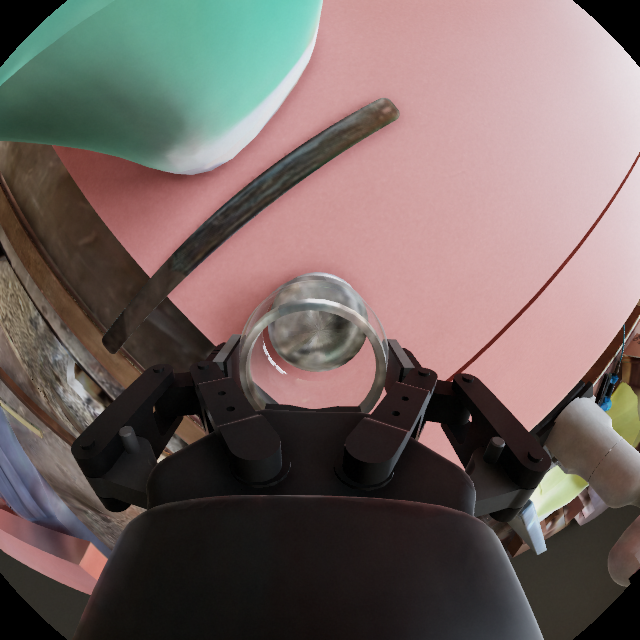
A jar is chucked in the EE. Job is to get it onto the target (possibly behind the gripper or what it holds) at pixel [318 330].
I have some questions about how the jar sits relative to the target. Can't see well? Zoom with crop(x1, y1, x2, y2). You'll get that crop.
crop(200, 250, 410, 460)
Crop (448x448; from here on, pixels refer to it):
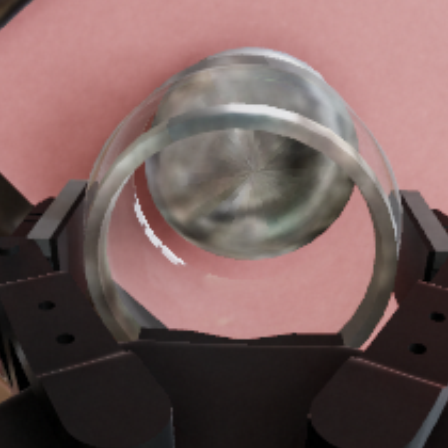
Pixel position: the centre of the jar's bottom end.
[245, 179]
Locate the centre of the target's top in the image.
[253, 170]
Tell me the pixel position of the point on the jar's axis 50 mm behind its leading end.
[241, 245]
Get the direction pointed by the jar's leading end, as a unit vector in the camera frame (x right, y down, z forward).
[0.00, -0.25, 0.97]
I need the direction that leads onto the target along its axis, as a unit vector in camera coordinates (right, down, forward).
[-0.07, -0.32, 0.94]
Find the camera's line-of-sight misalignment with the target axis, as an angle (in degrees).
21°
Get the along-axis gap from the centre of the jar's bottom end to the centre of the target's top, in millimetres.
7 mm
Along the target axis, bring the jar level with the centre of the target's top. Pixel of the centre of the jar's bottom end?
[244, 171]
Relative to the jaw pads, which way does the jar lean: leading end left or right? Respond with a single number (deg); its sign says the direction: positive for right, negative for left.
1
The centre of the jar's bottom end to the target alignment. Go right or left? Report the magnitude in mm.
right, 3 mm
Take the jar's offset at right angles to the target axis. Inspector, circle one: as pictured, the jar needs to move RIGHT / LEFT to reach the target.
Right
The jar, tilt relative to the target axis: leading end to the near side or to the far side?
far side
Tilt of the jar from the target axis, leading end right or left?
right
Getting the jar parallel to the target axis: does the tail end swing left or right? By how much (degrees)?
right, 3°
